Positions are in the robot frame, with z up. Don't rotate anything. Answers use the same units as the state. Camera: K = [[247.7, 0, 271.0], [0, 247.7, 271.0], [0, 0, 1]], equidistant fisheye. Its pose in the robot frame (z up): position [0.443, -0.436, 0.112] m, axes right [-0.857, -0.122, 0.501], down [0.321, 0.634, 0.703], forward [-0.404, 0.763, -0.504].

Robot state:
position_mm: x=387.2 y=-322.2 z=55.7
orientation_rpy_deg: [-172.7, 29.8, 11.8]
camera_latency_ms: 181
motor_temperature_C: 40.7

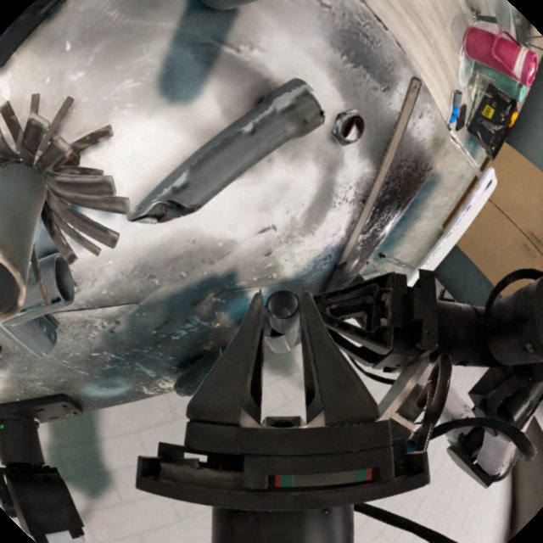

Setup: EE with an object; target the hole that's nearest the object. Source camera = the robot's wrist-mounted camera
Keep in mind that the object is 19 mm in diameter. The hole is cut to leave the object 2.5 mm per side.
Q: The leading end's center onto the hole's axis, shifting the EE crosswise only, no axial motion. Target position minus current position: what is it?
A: x=4.4 y=1.6 z=-8.6

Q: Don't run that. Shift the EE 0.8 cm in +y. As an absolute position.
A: x=387.2 y=-314.2 z=55.7

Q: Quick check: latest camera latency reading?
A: 181 ms
